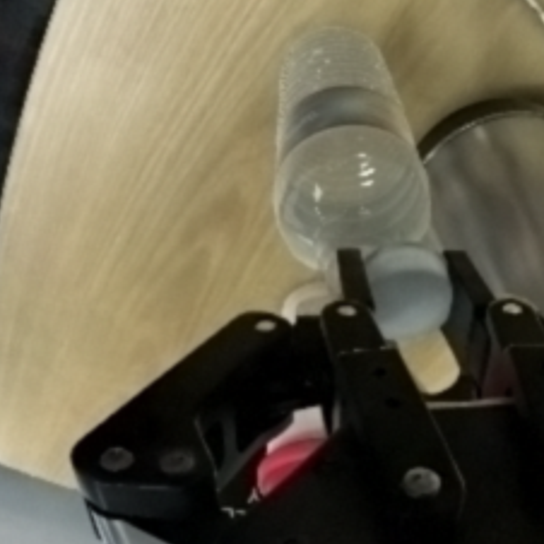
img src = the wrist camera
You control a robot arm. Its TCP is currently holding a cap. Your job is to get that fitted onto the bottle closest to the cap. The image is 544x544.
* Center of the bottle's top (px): (361, 273)
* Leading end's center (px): (402, 281)
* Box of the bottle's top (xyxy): [325, 246, 397, 299]
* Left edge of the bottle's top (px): (325, 279)
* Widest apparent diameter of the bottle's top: 73 px
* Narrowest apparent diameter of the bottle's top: 53 px
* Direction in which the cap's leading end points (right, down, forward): [0.02, -0.53, 0.85]
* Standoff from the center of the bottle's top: 0.023 m
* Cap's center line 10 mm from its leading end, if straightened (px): (407, 305)
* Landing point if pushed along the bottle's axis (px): (392, 233)

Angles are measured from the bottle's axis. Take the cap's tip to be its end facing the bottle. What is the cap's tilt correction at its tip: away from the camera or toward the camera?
The tip needs 7° toward the camera.

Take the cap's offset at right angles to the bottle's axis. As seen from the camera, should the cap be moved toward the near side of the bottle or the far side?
far

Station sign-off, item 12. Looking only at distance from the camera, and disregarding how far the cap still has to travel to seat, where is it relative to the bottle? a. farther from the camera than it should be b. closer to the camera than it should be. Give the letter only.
b
